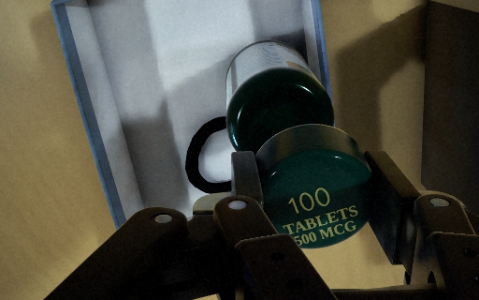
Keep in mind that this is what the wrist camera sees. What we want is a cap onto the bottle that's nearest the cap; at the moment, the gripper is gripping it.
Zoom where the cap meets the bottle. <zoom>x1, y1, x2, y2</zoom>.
<zoom>210, 80, 410, 280</zoom>
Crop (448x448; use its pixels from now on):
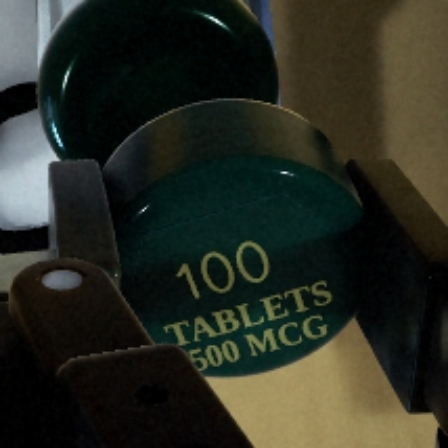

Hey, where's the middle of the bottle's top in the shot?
[172, 140]

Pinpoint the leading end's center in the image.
[219, 207]

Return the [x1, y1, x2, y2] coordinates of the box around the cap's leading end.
[90, 96, 348, 305]

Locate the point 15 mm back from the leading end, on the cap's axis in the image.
[233, 269]

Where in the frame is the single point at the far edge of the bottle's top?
[197, 211]

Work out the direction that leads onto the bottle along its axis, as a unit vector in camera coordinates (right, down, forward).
[-0.03, -0.37, 0.93]

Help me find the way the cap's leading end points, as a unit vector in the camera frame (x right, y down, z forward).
[-0.03, -0.55, 0.84]

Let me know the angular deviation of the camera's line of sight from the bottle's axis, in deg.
22°

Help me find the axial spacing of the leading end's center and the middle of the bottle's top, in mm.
39.0 mm

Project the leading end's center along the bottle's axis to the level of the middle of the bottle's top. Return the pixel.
[187, 120]

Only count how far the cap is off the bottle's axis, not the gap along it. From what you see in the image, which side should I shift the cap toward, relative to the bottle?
The left

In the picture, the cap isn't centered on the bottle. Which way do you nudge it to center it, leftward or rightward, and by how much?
Leftward, 3.7 mm

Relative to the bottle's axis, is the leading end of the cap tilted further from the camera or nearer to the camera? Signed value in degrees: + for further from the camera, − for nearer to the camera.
-11

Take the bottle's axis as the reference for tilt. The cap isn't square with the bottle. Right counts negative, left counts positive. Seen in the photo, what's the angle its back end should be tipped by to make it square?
-4°

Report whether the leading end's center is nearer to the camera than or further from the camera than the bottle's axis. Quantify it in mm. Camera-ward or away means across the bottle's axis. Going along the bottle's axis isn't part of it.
Nearer, 2.9 mm

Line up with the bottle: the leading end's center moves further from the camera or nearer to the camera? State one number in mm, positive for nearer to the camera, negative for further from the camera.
-2.9
